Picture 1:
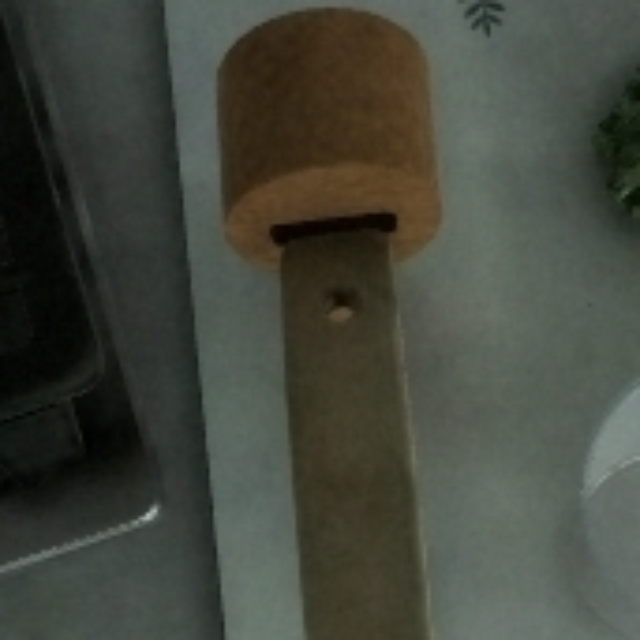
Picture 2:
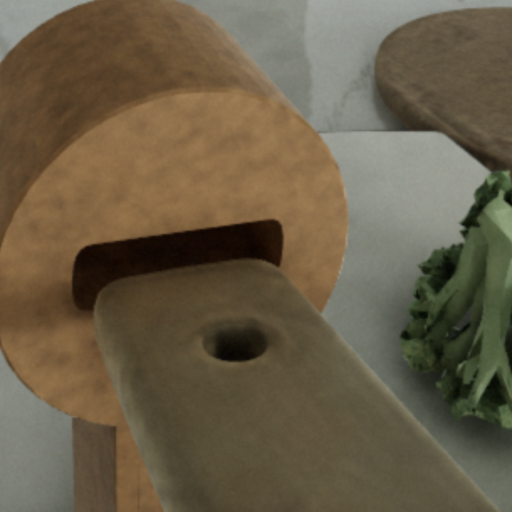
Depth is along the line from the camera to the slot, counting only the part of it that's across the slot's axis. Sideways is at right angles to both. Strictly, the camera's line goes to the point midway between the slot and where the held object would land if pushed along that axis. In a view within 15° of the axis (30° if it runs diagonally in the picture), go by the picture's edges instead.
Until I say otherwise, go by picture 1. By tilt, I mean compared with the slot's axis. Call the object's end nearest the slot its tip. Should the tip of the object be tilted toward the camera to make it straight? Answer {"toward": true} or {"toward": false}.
{"toward": true}
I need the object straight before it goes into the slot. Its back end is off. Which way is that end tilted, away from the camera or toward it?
Toward the camera.
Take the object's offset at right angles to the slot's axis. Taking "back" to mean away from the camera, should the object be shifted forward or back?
forward
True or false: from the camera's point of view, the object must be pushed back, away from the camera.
False
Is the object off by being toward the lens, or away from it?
Away from the lens, 2.7 mm.
